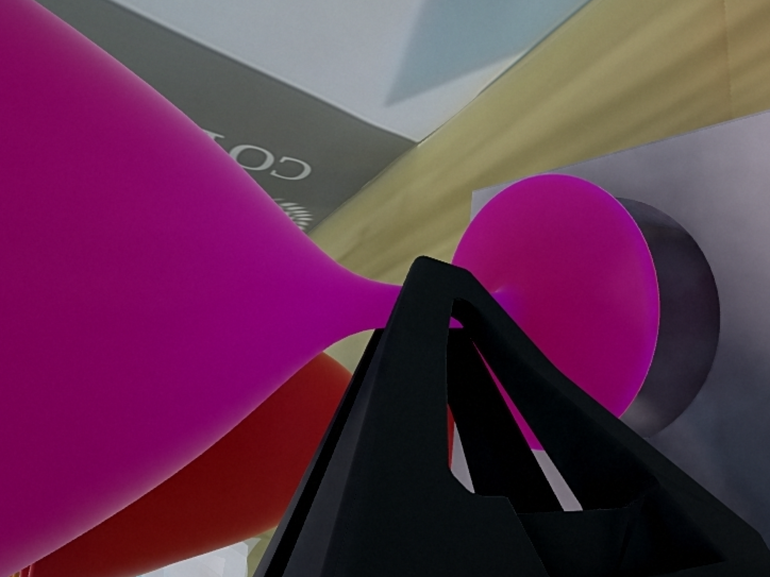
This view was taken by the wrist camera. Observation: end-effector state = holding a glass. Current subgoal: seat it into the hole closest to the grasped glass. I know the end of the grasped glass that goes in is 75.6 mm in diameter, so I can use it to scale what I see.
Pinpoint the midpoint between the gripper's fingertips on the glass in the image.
[430, 280]
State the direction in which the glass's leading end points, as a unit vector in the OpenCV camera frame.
[0.75, 0.02, 0.67]
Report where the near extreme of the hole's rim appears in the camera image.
[717, 345]
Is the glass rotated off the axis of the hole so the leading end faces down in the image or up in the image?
Up
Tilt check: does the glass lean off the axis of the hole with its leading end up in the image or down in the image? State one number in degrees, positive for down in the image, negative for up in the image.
-5
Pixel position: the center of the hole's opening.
[580, 320]
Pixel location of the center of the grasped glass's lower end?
[529, 312]
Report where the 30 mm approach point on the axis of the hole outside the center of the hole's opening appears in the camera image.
[524, 309]
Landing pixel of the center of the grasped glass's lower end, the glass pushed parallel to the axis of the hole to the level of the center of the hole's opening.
[571, 319]
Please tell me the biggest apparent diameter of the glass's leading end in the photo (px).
274 px
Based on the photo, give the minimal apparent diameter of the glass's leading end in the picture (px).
213 px
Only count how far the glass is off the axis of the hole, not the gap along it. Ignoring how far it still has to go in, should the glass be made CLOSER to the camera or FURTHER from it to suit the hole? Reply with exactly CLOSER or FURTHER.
CLOSER
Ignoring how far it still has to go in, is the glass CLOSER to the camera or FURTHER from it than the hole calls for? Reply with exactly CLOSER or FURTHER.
FURTHER
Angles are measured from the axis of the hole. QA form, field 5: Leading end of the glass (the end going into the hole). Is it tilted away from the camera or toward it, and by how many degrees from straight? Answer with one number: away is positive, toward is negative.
-5°
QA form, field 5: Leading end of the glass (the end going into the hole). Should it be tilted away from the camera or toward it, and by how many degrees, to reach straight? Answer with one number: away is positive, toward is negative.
5°
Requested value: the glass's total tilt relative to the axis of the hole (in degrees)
7°
